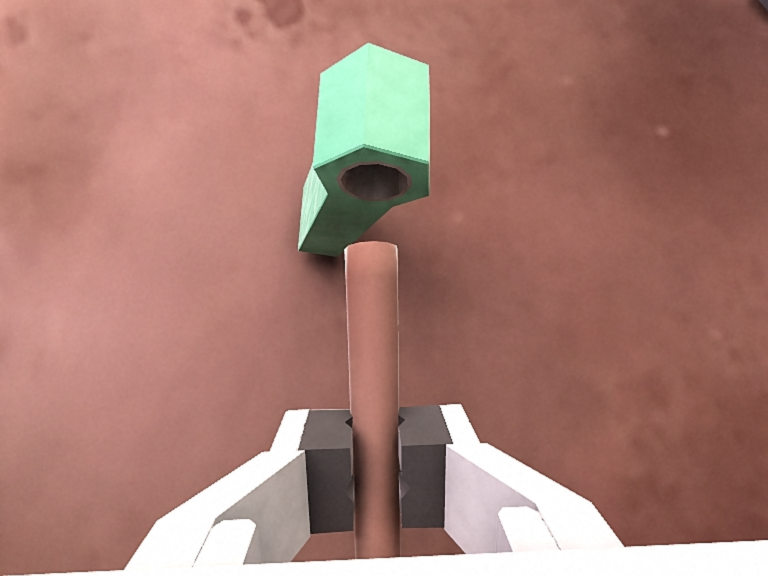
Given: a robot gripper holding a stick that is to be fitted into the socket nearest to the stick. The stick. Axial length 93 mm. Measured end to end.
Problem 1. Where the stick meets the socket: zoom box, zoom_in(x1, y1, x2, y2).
zoom_in(160, 20, 620, 480)
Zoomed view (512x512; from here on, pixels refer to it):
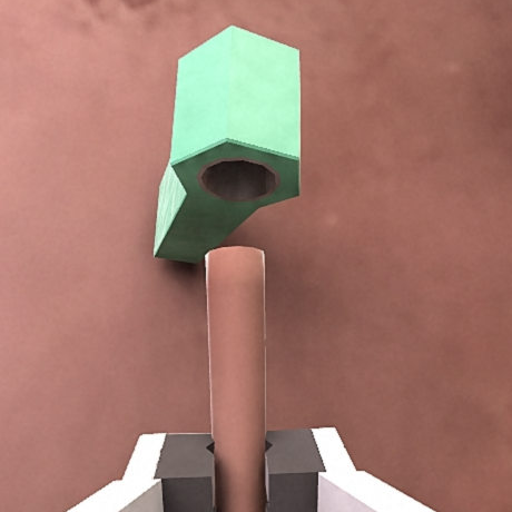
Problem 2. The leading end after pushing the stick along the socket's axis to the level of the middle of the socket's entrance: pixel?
[238, 163]
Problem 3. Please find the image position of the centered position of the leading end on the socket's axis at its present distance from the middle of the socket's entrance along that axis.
[235, 266]
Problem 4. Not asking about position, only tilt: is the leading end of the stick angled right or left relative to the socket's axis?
left
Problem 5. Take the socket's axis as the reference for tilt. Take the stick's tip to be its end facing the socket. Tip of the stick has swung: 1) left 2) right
1
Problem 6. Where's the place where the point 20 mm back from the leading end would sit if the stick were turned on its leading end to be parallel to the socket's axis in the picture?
[230, 354]
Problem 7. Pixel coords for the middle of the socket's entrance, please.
[238, 181]
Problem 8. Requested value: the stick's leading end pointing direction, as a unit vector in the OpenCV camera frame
[-0.03, -0.98, 0.17]
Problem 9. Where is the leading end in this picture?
[235, 255]
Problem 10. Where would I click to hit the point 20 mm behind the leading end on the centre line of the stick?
[237, 355]
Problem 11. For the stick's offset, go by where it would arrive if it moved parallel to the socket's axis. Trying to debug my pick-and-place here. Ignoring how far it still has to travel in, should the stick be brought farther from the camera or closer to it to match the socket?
Farther
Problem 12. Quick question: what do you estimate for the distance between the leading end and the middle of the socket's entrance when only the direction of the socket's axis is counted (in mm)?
20
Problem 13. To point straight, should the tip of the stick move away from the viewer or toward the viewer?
away
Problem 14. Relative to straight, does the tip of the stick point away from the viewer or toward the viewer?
toward
